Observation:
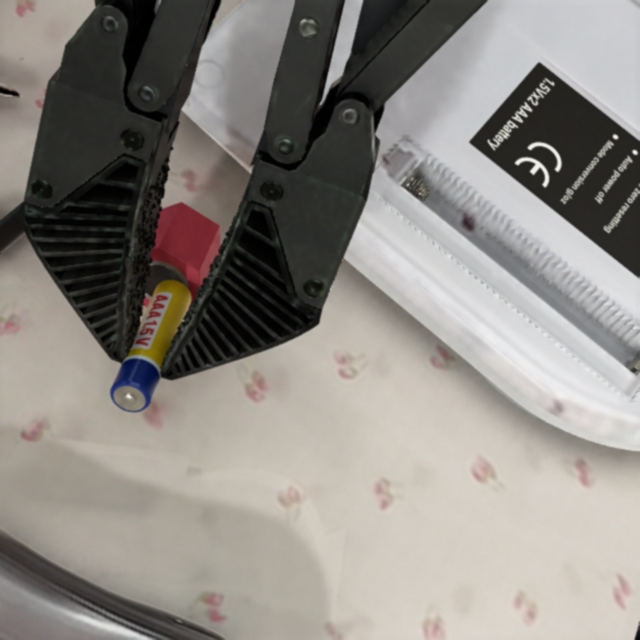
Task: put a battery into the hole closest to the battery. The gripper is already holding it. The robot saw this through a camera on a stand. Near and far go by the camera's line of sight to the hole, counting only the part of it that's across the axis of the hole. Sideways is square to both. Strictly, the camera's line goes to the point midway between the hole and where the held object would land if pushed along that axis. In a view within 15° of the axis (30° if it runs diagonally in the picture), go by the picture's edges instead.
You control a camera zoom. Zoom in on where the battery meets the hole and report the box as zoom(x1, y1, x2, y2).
zoom(80, 240, 240, 400)
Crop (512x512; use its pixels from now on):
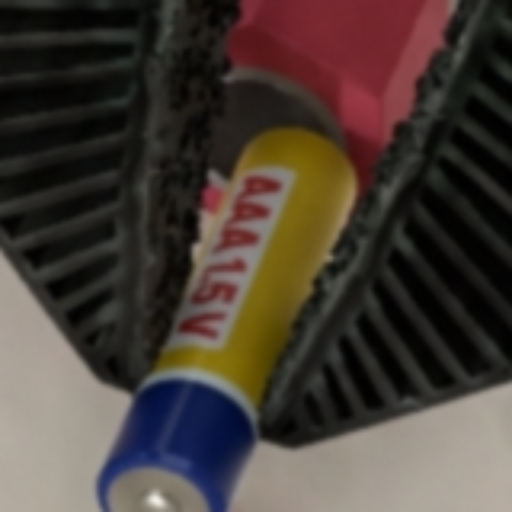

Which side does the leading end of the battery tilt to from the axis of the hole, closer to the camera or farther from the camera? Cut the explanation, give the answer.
farther

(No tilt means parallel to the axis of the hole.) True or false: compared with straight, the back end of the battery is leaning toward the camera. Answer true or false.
true

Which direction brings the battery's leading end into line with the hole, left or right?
left

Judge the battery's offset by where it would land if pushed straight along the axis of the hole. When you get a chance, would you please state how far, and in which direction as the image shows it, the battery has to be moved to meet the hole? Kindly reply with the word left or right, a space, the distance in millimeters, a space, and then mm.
left 4.3 mm

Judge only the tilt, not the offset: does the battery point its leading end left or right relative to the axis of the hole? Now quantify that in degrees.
1° left

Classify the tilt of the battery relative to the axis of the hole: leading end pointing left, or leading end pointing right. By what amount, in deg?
1° left

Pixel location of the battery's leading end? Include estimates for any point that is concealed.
[300, 171]

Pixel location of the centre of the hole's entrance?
[260, 138]

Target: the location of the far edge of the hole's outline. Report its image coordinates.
[237, 186]

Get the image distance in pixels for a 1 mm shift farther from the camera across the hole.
8.4

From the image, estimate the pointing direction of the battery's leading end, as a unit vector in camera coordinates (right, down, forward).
[0.14, -0.61, 0.78]

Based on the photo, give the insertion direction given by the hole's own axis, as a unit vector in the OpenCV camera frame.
[0.19, -0.64, 0.74]

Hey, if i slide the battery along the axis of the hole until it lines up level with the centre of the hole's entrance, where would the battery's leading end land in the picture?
[308, 154]

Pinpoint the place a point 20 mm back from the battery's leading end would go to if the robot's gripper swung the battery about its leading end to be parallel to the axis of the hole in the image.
[228, 323]
